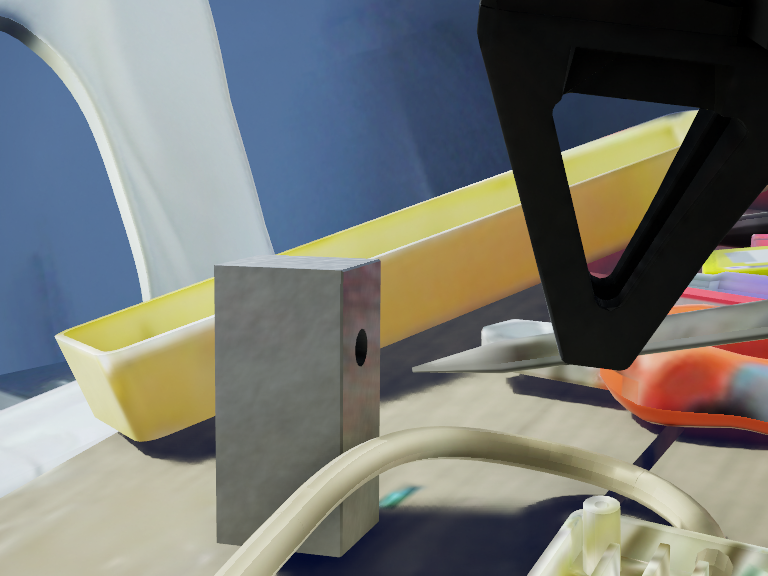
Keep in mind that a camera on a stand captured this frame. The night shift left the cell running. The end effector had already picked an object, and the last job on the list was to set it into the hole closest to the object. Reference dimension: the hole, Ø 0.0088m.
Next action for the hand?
Swing the object's tail end 12° down in the image and 8° towards the camera, pivoting on its leading end. Shift the object 4.2 mm up in the image and 3.2 mm away from the camera. Then push it straight in.
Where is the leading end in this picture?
x=412, y=369
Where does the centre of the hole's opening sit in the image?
x=361, y=347
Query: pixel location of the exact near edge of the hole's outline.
x=355, y=347
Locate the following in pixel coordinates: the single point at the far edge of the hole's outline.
x=367, y=348
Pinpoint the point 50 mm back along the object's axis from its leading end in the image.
x=638, y=337
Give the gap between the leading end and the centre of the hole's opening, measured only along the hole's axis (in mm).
13.3 mm
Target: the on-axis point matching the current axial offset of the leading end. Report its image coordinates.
x=417, y=351
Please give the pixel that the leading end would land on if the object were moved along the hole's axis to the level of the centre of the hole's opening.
x=355, y=366
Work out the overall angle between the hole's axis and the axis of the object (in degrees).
14°
